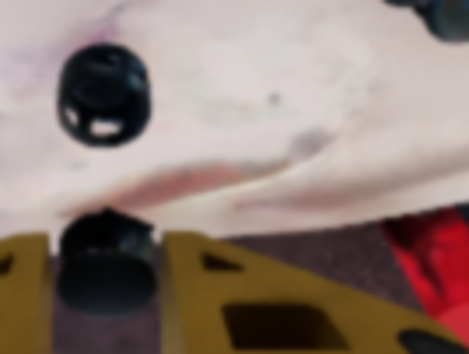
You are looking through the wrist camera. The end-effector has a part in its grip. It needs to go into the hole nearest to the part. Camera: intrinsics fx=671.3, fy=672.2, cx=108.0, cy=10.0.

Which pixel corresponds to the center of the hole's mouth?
[104, 114]
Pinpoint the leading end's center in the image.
[106, 242]
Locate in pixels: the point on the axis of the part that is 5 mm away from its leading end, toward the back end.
[106, 273]
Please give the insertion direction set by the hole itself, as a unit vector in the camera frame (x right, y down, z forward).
[-0.01, -0.52, 0.85]
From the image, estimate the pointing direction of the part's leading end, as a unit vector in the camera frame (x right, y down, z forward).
[-0.01, -0.53, 0.85]
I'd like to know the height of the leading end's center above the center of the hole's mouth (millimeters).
25.1
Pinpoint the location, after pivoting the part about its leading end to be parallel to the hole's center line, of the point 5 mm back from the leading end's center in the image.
[106, 273]
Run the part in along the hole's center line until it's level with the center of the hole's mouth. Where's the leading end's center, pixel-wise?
[105, 122]
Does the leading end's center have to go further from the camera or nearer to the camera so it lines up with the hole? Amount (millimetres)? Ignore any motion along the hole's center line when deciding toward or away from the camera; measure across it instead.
1.7 mm nearer
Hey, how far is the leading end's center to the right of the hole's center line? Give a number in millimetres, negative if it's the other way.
0.2
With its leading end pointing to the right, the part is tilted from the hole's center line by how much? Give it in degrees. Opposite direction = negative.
0
